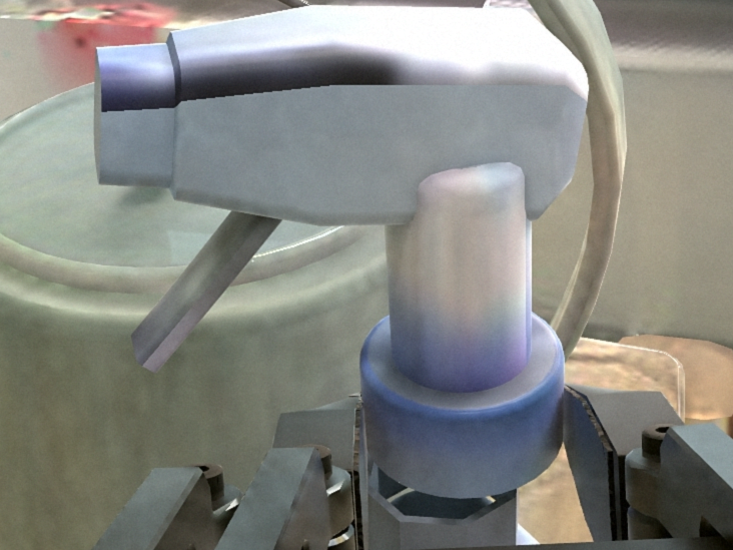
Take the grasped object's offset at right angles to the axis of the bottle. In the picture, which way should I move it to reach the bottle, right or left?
left
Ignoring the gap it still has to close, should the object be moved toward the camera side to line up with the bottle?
Yes
